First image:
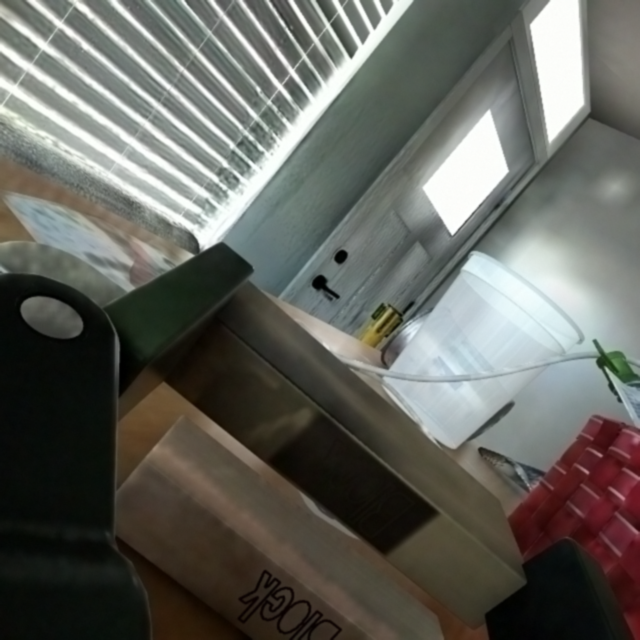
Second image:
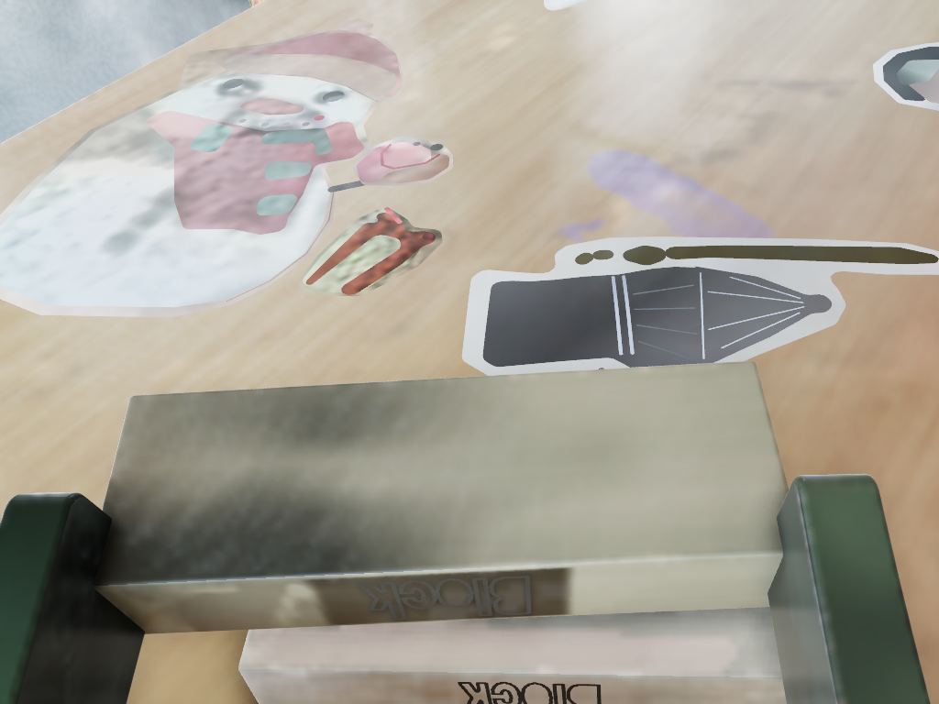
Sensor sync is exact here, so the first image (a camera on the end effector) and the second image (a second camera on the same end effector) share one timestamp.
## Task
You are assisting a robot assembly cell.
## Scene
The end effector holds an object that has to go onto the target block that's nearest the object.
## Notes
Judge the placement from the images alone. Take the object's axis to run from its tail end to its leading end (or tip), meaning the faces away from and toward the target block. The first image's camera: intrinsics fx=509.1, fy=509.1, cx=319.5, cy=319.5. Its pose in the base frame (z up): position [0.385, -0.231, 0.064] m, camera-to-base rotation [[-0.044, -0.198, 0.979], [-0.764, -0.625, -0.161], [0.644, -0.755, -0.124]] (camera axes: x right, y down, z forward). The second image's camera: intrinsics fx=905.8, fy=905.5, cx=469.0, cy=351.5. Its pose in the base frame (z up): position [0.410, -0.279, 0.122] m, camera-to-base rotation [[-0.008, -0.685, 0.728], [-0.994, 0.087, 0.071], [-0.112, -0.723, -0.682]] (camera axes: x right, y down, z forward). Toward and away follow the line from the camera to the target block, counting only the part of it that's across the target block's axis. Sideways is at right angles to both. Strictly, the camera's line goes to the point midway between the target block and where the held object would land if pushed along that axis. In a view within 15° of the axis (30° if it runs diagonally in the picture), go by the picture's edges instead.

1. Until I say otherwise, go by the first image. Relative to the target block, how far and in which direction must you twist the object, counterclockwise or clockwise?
Twist it 5° clockwise.
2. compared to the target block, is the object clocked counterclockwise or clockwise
counterclockwise
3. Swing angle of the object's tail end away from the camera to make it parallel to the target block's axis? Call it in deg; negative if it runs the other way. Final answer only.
8
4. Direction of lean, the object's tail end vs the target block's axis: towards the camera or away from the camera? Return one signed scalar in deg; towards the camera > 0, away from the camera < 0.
8
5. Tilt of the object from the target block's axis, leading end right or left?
Left
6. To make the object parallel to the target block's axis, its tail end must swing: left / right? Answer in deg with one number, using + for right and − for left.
-6
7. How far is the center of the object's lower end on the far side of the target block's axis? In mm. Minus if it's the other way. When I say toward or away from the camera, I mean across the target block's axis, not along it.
-3
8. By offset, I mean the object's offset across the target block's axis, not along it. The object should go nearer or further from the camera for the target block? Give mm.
Further, 3 mm.
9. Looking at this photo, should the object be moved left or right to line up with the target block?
It should be moved right.
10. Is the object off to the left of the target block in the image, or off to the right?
It's off to the left.
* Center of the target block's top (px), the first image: (312, 548)
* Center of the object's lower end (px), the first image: (328, 470)
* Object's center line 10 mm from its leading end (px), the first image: (364, 438)
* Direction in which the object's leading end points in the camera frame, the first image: [-0.67, 0.69, 0.28]
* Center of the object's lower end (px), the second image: (449, 525)
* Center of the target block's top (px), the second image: (526, 588)
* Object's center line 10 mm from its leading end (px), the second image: (441, 486)
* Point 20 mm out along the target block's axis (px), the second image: (514, 496)
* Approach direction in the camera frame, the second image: [0.11, 0.72, 0.68]
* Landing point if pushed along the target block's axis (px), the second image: (463, 591)
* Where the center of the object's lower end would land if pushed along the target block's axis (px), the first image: (279, 524)
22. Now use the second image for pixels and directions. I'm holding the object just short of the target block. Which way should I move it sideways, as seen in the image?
Right.
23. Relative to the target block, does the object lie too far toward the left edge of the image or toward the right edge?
It lies too far toward the left edge.
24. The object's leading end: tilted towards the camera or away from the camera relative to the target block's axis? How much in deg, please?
10° away
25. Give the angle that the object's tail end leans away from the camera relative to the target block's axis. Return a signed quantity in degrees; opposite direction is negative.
-10
